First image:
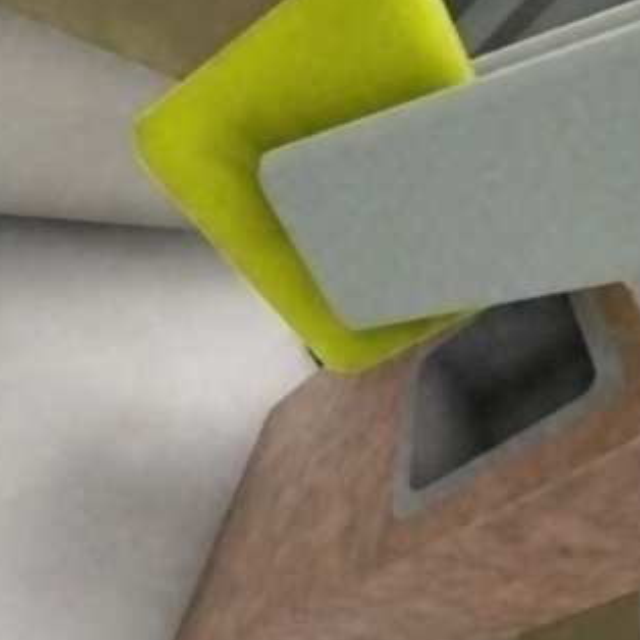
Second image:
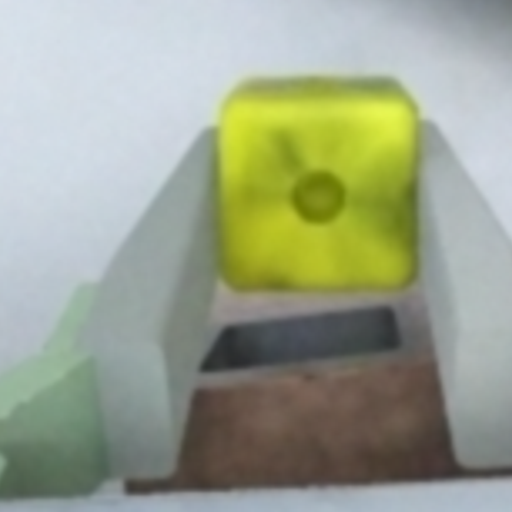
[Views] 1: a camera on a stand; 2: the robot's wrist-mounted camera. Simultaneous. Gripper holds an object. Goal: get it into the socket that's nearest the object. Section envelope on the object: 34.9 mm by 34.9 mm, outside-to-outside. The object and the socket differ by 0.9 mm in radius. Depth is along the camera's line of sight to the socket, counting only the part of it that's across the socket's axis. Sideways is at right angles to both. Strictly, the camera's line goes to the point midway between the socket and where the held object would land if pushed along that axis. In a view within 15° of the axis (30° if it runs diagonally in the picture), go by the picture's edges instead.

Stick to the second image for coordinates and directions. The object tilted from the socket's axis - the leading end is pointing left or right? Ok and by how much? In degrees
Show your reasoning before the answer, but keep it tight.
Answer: Leading end at (318, 262)
30 mm back along its center line: (318, 110)
If it were straight, that would be at (300, 109)
The difference has a component of 17.3 px right
At about 5.16 px/mm, that's 17.3 / 5.16 = 3.4 mm
Its back end leans asin(3.4 / 30) = 7° that way, so its leading end points left
Answer: 7° left
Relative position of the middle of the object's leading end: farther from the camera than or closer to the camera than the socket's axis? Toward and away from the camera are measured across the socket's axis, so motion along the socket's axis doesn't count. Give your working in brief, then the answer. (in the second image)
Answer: The second image: leading end at (318, 262), socket at (304, 336)
The first image: leading end at (448, 288), socket at (487, 369)
Let g be the gap along the axis, d the offset away from the second image's camera, and s the offset to the right in the second image
s ≈ 4.3 mm
In the second image it looks 13.1 mm out along the axis: 0.97 g + 0.23 d = 13.1
In the first image it looks -5.6 mm across the axis (down is positive): 0.93 d - 0.37 s = -5.6
Solving: g = 14.5 mm, d = -4.3 mm
Answer: Closer
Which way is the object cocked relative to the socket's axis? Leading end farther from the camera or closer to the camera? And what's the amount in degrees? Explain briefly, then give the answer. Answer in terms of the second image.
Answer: If it were straight, the object would be seen about 81° from end-on
It's seen about 70° from end-on
Its back end leans 81 - 70 = 11° closer to the camera, so its leading end points farther from the camera
Answer: 11° farther
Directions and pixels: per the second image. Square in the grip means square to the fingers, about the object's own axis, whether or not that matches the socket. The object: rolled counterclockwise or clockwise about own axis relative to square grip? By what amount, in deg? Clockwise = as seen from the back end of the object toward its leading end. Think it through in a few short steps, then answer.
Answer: Across its leading end, its midline runs from (231, 263) to (405, 261)
Square in the fingers, that would run from (231, 262) to (405, 262)
So it's rolled about 2° counterclockwise
Answer: 2° counterclockwise
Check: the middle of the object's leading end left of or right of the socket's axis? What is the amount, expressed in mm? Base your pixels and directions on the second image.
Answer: 4.3 mm right
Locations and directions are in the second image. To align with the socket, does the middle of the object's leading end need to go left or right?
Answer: Left
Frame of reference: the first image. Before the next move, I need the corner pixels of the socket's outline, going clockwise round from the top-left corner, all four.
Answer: (419, 360), (555, 260), (601, 385), (407, 498)
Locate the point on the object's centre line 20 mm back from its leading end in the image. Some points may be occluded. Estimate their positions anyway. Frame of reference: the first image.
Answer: (371, 165)
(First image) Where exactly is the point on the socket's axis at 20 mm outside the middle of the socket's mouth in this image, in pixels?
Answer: (403, 293)
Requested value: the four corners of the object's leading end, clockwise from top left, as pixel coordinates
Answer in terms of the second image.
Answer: (238, 235), (396, 234), (415, 295), (221, 297)
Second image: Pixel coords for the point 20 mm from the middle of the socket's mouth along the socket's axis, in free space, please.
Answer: (292, 233)
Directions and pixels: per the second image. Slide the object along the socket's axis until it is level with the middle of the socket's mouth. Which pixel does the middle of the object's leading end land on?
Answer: (327, 338)
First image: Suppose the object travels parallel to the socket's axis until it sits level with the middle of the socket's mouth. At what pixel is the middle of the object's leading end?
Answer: (502, 342)
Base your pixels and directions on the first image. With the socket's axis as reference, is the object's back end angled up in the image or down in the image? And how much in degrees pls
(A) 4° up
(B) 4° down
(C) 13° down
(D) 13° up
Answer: D
